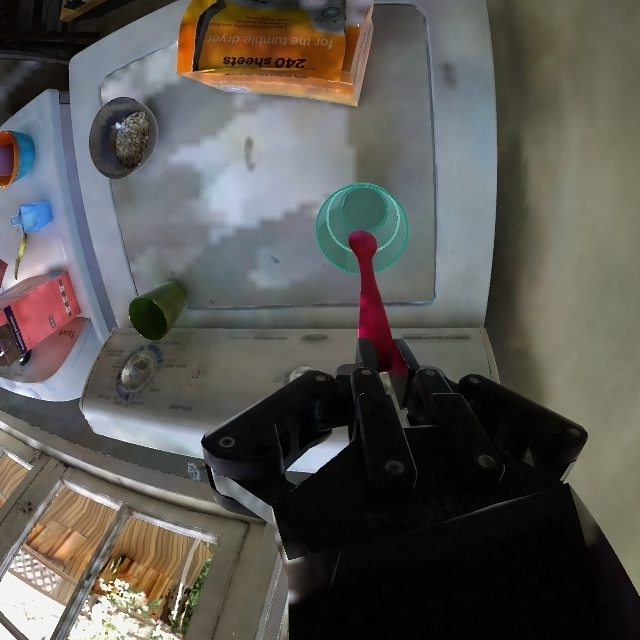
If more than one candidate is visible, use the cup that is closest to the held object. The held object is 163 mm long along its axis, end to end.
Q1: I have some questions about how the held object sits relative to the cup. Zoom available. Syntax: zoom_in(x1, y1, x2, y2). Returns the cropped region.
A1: zoom_in(280, 150, 460, 330)
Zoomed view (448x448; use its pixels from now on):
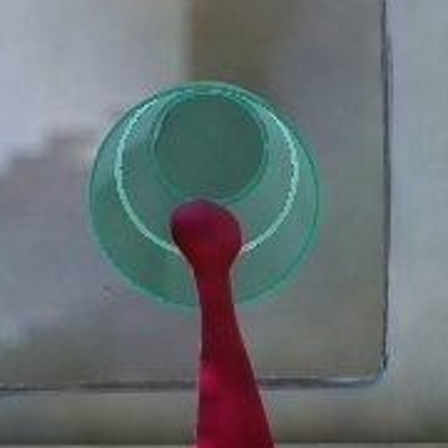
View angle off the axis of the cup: 12.2°
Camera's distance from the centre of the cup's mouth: 30.1 cm
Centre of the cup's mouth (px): (203, 200)
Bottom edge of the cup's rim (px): (199, 305)
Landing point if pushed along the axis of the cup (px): (203, 200)
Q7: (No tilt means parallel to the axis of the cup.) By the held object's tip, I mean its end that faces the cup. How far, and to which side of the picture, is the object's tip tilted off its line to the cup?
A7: 5.3° to the left
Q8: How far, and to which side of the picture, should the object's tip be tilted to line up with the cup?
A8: 5.3° to the right
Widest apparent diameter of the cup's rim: 222 px
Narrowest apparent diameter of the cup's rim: 213 px
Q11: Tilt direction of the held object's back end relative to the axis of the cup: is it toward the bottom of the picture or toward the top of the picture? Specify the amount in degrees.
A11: 13.8° down
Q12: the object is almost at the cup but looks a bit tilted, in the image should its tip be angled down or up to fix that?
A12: its tip should be angled down.
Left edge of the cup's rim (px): (93, 196)
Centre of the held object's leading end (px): (203, 201)
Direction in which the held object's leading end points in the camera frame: [0.05, -0.67, 0.74]
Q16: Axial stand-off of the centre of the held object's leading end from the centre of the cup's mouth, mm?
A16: Hard to tell when looking along the axis: about 0 to 11 mm. A side view would settle it.
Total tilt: 14.8°
